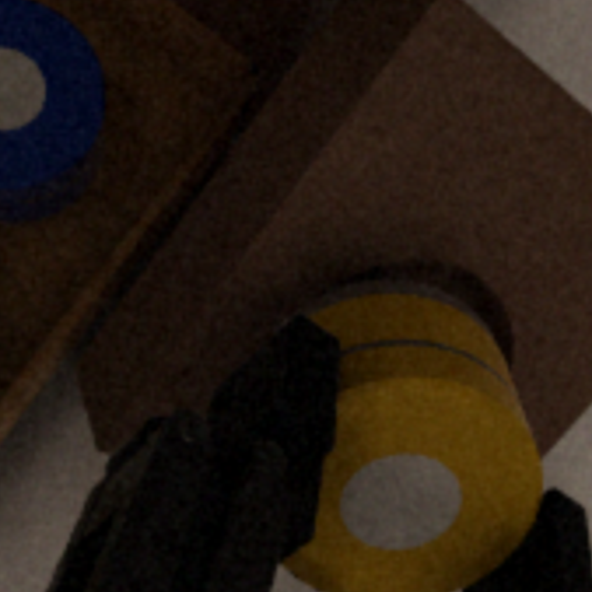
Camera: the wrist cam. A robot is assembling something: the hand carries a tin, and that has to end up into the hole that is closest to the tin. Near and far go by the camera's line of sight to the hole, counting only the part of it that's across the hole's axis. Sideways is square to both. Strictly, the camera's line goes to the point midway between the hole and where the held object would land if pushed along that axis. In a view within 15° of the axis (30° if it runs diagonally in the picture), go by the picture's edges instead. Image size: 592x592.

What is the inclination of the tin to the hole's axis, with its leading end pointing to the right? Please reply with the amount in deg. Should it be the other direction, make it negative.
12

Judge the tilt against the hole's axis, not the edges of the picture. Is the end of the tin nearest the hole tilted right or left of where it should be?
right

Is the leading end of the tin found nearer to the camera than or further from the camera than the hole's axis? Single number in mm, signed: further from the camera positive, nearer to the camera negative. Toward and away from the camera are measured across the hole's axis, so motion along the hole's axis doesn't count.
-10.5

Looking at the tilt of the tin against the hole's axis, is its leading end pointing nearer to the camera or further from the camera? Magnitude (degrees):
8° further

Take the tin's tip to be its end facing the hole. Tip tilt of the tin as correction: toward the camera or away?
As correction, the tip should be tilted 8° toward the camera.
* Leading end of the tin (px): (379, 390)
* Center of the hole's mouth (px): (392, 379)
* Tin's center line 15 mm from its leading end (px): (390, 449)
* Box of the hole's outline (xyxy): [263, 259, 513, 485]
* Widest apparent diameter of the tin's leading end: 250 px
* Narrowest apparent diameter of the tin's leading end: 208 px
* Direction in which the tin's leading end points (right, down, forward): [-0.10, -0.56, 0.82]
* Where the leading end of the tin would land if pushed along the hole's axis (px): (350, 345)
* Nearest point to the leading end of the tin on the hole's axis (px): (421, 424)
